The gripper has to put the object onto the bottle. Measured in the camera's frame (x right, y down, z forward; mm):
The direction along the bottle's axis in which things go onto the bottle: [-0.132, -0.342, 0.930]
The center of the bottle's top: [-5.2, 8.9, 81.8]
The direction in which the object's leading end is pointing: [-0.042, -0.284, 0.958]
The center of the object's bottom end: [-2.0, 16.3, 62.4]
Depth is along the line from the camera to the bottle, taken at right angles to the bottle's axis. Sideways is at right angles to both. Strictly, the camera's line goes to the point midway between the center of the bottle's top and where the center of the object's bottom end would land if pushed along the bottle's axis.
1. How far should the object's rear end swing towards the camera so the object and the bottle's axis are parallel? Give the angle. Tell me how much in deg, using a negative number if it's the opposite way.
-4
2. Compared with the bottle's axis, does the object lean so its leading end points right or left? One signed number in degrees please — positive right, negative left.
5
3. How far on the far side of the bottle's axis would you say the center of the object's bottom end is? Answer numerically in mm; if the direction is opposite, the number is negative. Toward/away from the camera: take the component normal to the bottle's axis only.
0
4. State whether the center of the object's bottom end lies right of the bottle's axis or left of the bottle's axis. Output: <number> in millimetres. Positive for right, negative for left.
0
